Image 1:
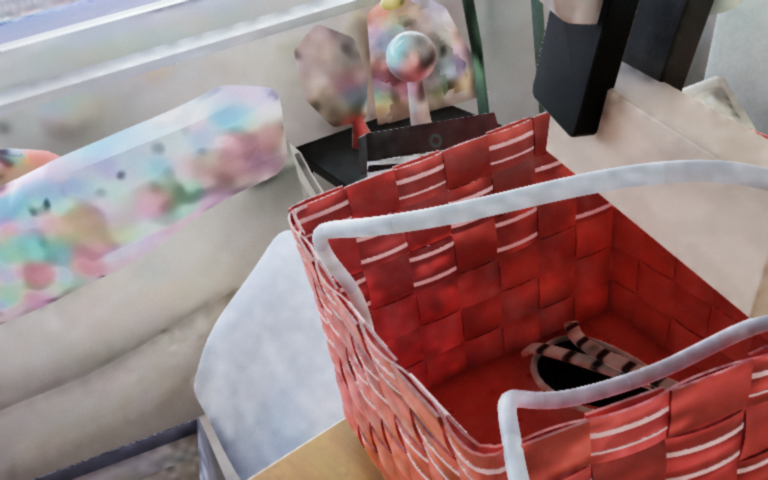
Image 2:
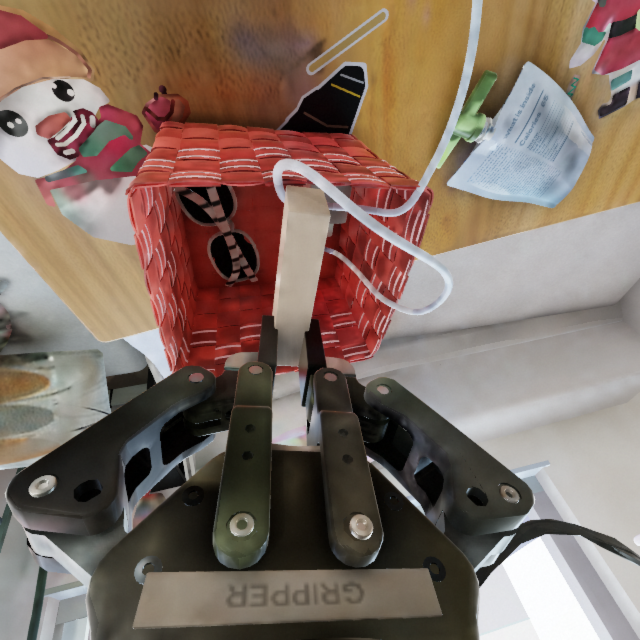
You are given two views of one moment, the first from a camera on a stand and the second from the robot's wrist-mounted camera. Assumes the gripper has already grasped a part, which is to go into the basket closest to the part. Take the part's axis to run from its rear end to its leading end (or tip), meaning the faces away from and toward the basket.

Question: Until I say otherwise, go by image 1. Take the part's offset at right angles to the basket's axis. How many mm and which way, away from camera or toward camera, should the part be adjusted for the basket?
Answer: 23.2 mm away from the camera.
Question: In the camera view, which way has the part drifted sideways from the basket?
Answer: To the right
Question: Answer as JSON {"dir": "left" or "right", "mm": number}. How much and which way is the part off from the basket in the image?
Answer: {"dir": "right", "mm": 18.8}
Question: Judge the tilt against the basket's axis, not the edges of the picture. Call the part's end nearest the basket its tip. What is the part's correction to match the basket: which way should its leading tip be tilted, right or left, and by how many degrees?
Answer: Right, 10 degrees
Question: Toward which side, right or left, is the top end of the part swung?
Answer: right
